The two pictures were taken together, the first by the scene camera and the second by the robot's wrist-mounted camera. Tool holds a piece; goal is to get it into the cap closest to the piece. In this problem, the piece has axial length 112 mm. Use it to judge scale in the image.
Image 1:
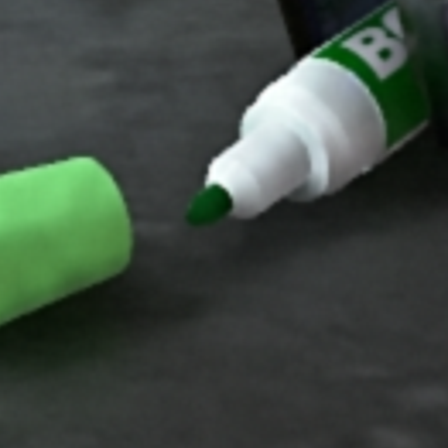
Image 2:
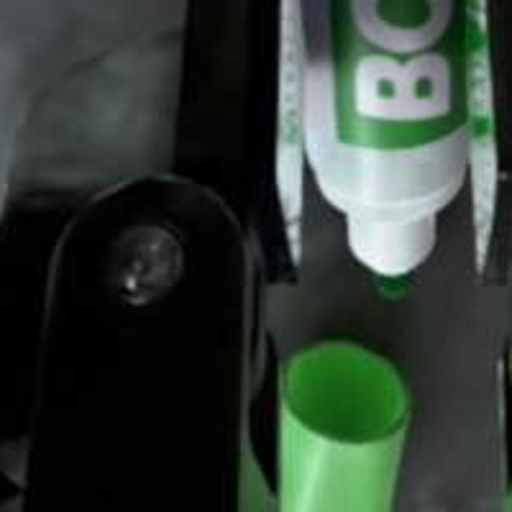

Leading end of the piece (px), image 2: [392, 294]
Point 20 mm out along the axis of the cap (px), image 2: [380, 255]
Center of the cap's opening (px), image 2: [346, 389]
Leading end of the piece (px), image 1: [189, 220]

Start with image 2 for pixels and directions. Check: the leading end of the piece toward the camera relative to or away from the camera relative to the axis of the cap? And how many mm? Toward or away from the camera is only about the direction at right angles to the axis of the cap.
Away, 3.6 mm

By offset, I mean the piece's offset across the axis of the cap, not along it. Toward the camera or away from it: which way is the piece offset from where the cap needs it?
Away
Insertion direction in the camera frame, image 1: [-0.82, 0.26, -0.51]
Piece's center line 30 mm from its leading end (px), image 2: [388, 87]
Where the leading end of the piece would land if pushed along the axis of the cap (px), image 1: [109, 248]

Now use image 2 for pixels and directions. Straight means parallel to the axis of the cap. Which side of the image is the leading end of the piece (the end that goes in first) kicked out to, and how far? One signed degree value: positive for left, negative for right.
-11°

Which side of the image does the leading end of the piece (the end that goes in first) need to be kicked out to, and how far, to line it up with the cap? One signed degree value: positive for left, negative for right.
11°
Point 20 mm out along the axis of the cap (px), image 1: [226, 173]
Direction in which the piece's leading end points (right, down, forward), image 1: [-0.68, 0.45, -0.58]
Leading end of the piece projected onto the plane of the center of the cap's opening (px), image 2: [371, 373]
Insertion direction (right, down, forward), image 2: [-0.18, 0.88, 0.45]

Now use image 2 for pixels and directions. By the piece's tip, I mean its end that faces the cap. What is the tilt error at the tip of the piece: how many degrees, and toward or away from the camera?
9° away from the camera
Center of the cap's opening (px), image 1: [97, 215]
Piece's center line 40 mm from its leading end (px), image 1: [375, 86]

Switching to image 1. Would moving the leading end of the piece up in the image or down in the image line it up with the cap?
Up

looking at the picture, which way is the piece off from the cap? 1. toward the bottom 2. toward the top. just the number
1
